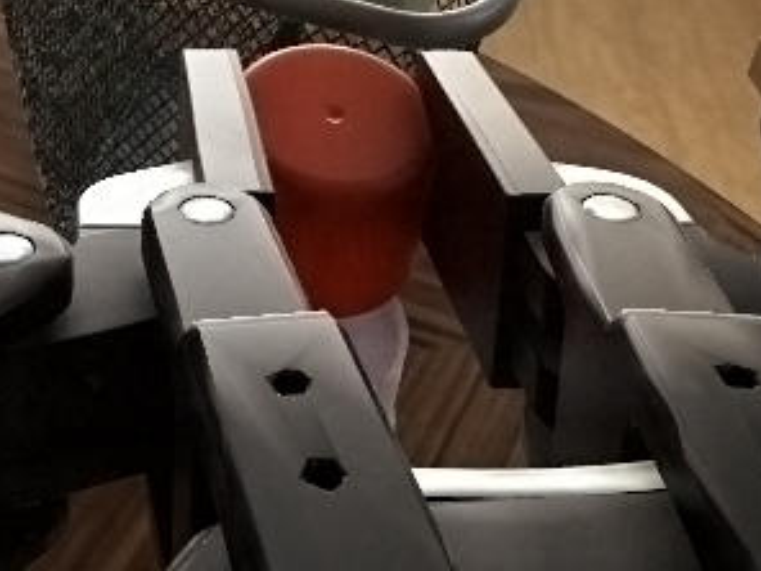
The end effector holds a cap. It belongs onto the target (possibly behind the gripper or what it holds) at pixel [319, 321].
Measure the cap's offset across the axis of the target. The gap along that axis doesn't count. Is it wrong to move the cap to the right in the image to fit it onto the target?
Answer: No

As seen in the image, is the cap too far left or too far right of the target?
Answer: Too far left

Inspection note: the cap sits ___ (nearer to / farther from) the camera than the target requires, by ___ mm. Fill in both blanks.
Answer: Farther from, 3.3 mm

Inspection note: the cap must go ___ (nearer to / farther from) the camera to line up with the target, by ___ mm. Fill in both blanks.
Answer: Nearer to, 3.3 mm

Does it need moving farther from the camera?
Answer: No.
